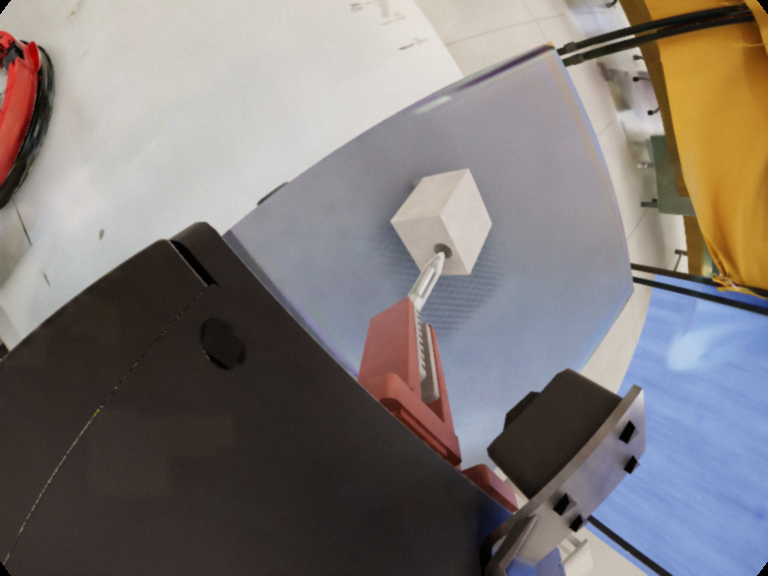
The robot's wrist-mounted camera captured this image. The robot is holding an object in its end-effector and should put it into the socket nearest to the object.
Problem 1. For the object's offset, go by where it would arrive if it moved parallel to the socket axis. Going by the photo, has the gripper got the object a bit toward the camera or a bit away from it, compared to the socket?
A bit toward the camera, 5.6 mm.

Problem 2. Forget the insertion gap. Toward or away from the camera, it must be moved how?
Away from the camera

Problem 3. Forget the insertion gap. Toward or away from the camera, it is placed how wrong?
Too much toward the camera

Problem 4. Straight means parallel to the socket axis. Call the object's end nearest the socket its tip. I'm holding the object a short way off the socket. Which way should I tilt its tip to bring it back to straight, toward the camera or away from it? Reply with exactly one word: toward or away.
toward

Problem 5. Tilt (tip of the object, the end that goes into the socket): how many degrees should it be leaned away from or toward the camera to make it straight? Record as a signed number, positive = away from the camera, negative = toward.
-6°

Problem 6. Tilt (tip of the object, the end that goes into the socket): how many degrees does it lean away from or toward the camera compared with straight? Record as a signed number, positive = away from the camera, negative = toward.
6°
